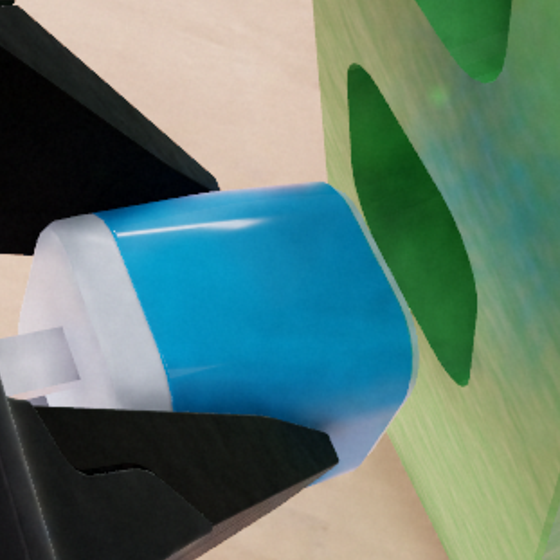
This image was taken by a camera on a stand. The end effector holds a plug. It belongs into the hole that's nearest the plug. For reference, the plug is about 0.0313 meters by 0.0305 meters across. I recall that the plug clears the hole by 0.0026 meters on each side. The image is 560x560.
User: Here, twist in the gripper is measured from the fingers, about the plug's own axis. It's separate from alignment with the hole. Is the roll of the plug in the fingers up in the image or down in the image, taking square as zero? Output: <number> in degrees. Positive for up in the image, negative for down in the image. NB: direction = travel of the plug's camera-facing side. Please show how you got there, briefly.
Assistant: Across its leading end, its midline runs from (304, 232) to (397, 423)
Square in the fingers, that would run from (305, 230) to (396, 425)
So it's rolled about 2° up in the image
Answer: +2
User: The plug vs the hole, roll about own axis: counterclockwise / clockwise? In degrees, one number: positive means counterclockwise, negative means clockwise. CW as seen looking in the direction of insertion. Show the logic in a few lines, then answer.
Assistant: Across its leading end, its midline runs from (304, 232) to (397, 423)
Matched to the hole, that would run from (302, 234) to (399, 421)
So it's rolled about 2° clockwise
Answer: -2
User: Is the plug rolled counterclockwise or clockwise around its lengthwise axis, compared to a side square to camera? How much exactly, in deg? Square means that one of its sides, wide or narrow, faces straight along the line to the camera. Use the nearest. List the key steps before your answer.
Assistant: Across its leading end, its midline runs from (304, 232) to (397, 423)
Square to the camera, that would run from (324, 210) to (373, 439)
So it's rolled about 28° counterclockwise
Answer: Counterclockwise, 28°
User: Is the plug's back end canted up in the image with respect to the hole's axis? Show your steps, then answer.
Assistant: Leading end at (348, 323)
30 mm back along its center line: (103, 379)
If it were straight, that would be at (104, 425)
The difference has a component of 43.7 px up in the image
At about 9.13 px/mm, that's 43.7 / 9.13 = 4.8 mm
Its back end leans asin(4.8 / 30) = 9° that way, so its leading end points down in the image
Answer: Yes
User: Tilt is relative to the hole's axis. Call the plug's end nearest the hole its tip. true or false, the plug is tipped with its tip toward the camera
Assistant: false
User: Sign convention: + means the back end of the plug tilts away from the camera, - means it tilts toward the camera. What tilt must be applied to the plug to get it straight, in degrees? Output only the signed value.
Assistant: +19
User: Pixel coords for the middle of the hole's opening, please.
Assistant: (407, 228)
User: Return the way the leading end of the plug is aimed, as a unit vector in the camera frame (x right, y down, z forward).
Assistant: [0.80, -0.11, 0.59]
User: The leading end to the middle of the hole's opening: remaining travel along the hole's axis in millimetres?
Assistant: 10.7 mm
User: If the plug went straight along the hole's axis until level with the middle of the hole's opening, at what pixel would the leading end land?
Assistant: (427, 290)
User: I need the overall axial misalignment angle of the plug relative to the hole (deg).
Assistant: 21°
